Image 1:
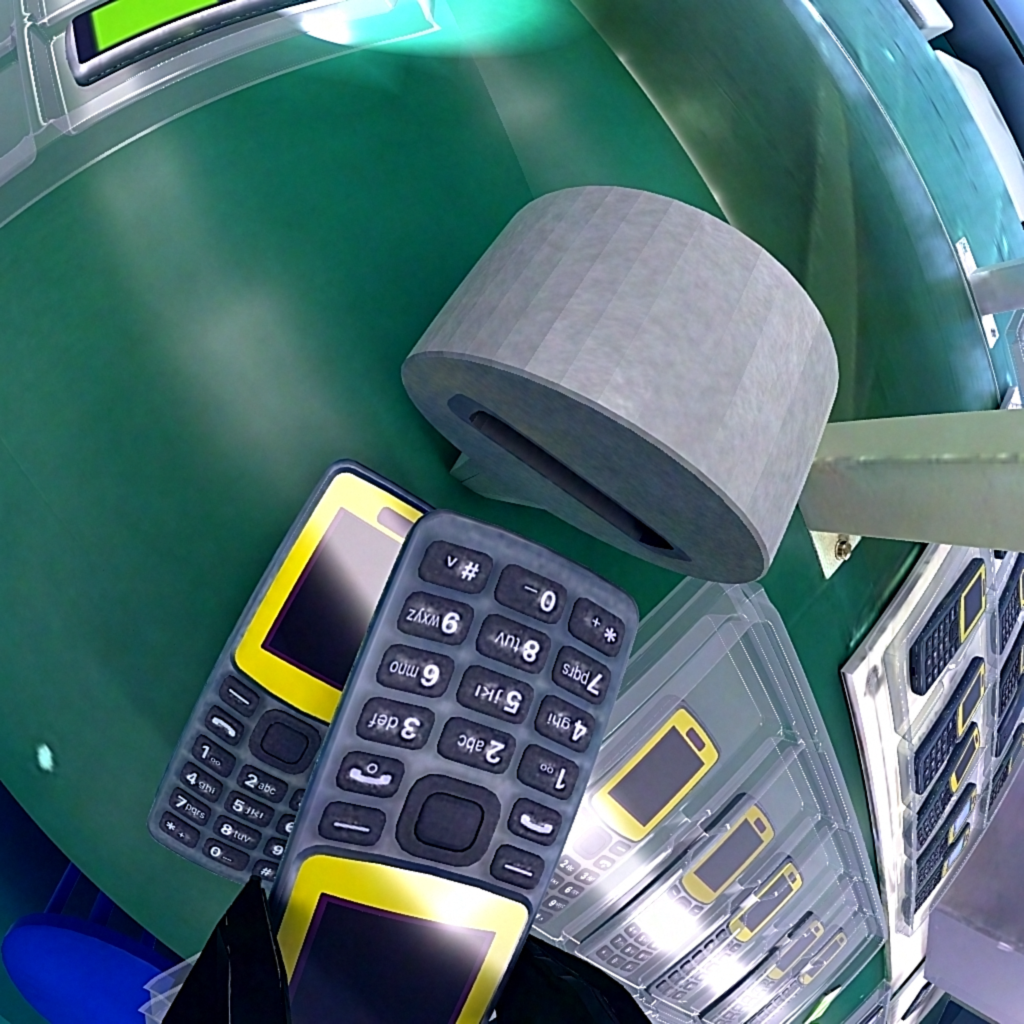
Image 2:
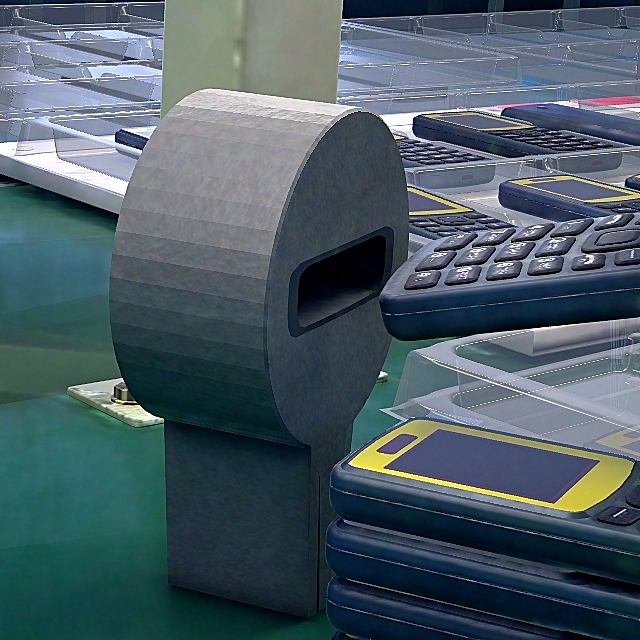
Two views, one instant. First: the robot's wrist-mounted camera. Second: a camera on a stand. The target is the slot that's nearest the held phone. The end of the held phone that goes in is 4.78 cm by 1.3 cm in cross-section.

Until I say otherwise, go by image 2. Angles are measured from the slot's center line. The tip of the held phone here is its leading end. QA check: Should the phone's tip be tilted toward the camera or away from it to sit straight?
The tip should be tilted 2° away from the camera.
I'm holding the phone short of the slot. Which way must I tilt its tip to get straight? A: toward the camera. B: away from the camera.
B
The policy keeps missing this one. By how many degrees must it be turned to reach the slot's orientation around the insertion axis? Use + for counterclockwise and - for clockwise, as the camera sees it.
-7°
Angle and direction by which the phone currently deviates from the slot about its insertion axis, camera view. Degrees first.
7° counterclockwise
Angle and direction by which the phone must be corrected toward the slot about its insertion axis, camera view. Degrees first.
7° clockwise
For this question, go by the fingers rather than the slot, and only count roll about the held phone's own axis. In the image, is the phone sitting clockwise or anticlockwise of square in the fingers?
anticlockwise
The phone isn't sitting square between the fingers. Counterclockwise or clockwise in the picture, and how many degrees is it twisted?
Counterclockwise, 9°
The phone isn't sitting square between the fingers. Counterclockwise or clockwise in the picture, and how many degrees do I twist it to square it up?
Clockwise, 9°
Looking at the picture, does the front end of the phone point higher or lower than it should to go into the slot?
lower
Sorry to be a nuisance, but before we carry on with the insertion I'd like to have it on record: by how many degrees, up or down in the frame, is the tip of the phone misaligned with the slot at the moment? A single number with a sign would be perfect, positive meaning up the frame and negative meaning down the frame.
-15°
